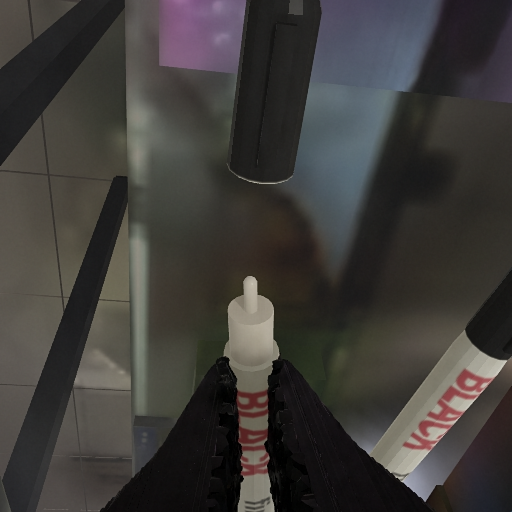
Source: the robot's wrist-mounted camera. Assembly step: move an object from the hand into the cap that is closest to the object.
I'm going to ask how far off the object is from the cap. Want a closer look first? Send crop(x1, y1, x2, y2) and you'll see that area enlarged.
crop(170, 100, 450, 380)
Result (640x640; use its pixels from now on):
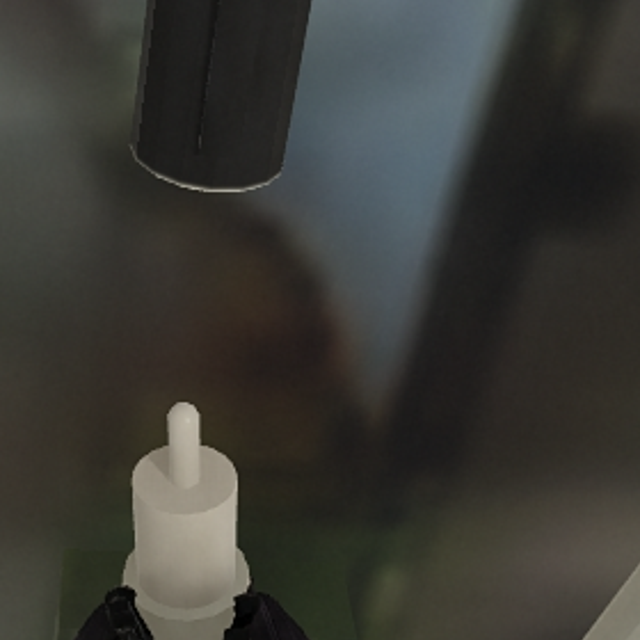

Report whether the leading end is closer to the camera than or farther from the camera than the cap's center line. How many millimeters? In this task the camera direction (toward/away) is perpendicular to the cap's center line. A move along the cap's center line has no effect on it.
Closer, 9.5 mm

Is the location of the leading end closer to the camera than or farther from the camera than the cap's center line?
Closer

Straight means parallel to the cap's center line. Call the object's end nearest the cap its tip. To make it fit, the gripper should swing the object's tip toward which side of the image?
Right

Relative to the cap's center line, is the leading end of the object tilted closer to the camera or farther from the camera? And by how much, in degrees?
Closer, 1°
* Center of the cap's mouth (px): (206, 157)
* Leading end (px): (183, 405)
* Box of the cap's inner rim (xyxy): [142, 127, 271, 189]
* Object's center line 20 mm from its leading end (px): (186, 606)
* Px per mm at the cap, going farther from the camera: 6.8
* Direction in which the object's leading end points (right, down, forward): [-0.01, -0.80, -0.60]
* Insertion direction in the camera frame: [0.13, -0.80, -0.59]
